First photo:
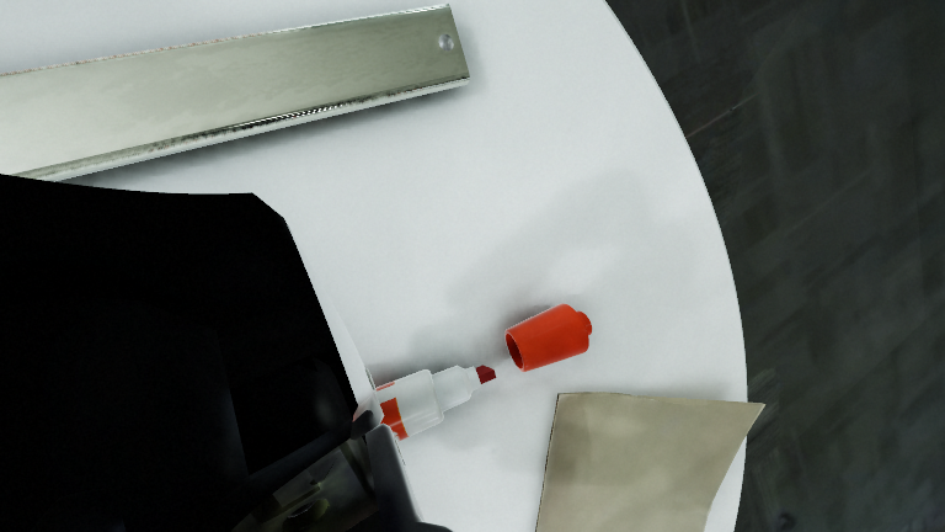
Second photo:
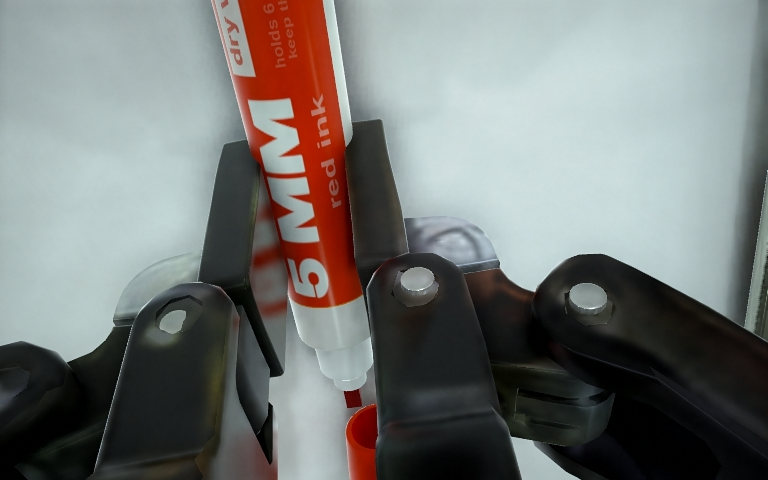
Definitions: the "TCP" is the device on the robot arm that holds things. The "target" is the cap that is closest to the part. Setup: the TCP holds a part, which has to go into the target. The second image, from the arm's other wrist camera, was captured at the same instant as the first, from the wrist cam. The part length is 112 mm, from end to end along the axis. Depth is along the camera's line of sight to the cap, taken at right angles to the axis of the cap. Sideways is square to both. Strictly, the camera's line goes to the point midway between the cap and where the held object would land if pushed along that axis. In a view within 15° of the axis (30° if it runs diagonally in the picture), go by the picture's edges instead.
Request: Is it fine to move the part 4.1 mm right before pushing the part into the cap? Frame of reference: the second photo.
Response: Yes. It's already straight, so go ahead.
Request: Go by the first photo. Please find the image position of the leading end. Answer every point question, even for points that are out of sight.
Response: [493, 371]
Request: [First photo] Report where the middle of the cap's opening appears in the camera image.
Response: [514, 350]
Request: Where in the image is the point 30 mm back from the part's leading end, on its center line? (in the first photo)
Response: [405, 408]
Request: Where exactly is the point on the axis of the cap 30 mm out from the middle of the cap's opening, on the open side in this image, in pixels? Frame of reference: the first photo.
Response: [428, 385]
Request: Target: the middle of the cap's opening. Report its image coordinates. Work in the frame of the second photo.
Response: [378, 427]
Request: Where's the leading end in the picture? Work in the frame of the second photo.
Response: [354, 402]
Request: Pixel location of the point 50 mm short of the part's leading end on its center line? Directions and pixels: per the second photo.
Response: [311, 193]
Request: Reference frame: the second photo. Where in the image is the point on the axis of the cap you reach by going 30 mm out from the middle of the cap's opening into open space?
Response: [359, 320]
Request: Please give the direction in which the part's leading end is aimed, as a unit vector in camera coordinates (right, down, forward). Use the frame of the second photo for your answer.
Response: [0.12, 0.86, 0.50]
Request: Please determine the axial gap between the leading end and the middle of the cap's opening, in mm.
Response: 8.6 mm
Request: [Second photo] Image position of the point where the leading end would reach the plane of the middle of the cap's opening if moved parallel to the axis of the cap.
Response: [360, 430]
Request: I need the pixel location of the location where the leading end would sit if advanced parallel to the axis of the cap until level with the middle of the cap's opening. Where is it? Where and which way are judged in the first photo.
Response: [516, 361]
